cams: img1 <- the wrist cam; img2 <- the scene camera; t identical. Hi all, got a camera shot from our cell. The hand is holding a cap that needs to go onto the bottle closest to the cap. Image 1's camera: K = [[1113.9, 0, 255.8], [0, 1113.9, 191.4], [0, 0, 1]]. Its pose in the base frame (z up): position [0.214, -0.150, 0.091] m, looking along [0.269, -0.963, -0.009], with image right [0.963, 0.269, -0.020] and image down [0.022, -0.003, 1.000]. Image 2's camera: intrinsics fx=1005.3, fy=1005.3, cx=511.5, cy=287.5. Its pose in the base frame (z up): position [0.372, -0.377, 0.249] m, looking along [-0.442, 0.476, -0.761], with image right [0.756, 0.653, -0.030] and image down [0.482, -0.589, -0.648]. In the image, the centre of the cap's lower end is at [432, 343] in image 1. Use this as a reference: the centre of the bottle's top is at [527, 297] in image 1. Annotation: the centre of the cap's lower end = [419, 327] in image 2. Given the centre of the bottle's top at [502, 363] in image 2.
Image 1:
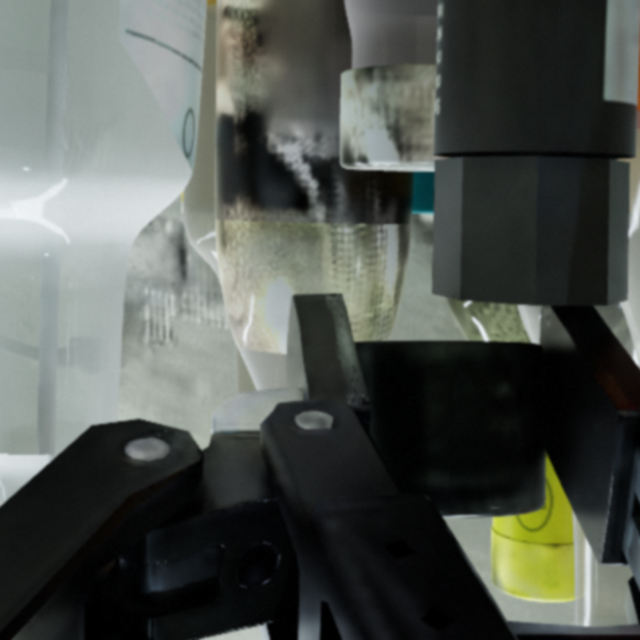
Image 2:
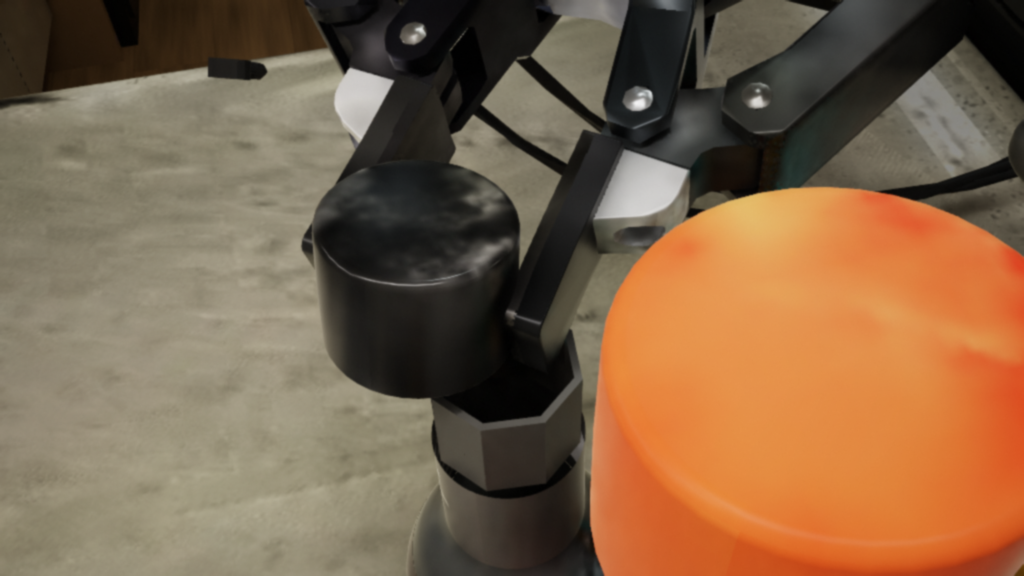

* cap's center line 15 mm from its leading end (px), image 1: [434, 443]
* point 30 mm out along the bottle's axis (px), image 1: [524, 496]
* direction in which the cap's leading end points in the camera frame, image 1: [0.00, -0.99, 0.17]
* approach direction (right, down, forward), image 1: [0.02, -1.00, 0.01]
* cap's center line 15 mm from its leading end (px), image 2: [418, 261]
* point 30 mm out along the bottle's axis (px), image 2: [495, 247]
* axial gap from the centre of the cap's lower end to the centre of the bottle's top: 7.8 mm
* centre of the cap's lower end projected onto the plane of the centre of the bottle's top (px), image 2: [424, 354]
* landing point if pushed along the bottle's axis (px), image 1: [433, 293]

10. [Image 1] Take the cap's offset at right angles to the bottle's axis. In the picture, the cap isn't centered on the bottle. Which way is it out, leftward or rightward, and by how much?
Leftward, 14.2 mm

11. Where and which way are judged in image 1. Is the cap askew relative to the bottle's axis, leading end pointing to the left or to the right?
left

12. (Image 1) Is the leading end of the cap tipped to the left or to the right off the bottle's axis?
left

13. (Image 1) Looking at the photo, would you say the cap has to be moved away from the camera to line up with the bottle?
No

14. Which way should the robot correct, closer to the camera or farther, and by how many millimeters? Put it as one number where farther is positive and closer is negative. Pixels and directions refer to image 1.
-1.2 mm

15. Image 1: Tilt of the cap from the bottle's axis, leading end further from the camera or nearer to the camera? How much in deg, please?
9° further

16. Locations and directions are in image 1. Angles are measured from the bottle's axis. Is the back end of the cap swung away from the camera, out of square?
No

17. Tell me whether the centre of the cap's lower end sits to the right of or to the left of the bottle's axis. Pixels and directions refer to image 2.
left
